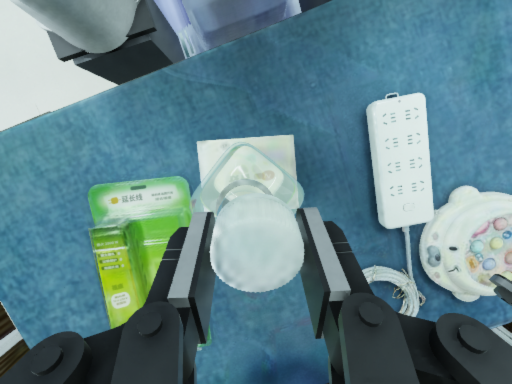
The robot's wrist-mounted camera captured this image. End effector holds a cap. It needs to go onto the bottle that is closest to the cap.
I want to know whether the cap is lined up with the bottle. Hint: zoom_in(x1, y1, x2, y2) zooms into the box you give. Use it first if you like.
zoom_in(170, 150, 320, 300)
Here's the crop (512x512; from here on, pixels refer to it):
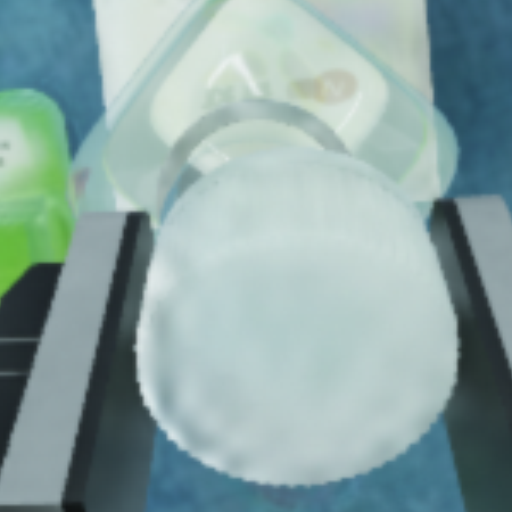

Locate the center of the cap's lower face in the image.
[293, 270]

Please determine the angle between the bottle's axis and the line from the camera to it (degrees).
14.0

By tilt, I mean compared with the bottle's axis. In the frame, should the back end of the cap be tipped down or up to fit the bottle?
up

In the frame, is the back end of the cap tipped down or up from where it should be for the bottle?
down

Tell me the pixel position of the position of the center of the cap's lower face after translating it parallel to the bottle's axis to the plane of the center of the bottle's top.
[290, 198]

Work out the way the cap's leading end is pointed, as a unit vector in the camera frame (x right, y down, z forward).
[-0.03, -0.43, 0.90]

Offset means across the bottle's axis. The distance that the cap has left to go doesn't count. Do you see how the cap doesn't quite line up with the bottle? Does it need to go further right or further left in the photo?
It needs to go further left.

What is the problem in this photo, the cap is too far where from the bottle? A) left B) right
B

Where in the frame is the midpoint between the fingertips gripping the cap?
[295, 305]

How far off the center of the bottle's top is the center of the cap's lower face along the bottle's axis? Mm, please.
Can't tell exactly when looking along the axis: probably 30 to 44 mm. A side view would help.

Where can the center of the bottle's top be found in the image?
[259, 202]
